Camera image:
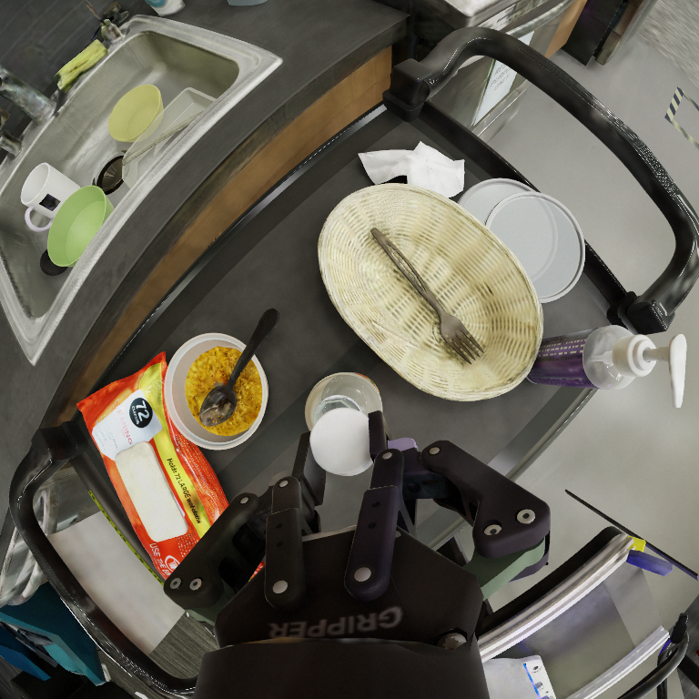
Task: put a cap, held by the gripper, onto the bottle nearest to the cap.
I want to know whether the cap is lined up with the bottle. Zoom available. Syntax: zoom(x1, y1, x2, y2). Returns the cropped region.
zoom(300, 370, 440, 510)
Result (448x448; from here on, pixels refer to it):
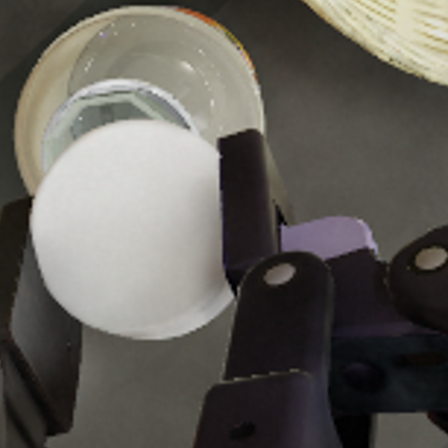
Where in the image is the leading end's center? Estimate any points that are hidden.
(151, 235)
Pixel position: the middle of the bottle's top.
(112, 163)
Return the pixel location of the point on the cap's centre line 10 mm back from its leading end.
(139, 227)
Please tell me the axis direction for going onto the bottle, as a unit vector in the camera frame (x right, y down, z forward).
[0.09, 0.06, 0.99]
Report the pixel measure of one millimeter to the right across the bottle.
5.0
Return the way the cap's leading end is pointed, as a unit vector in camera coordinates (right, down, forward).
[0.19, 0.38, 0.91]
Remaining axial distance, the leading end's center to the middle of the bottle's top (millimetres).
Hard to tell from nearly end-on: about 37 to 61 mm. A side view would settle it.
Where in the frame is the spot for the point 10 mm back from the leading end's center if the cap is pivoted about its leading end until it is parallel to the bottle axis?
(145, 249)
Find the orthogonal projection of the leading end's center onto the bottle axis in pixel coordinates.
(81, 198)
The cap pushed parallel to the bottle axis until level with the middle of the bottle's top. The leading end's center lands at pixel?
(170, 194)
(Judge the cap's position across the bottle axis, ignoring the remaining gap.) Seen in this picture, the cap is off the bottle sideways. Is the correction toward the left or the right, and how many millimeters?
Toward the left, 11.5 mm
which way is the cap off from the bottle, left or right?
right
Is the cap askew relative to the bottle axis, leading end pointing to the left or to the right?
Right
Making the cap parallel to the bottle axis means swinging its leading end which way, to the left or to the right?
Left
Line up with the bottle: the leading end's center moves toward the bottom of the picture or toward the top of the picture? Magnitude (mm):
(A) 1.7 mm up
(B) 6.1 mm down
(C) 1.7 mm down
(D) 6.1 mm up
D
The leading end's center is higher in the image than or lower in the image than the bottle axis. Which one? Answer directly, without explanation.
Lower
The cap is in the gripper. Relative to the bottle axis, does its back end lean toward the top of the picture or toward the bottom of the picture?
Up
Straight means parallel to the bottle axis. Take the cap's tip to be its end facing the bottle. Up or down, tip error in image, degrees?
Down 19°
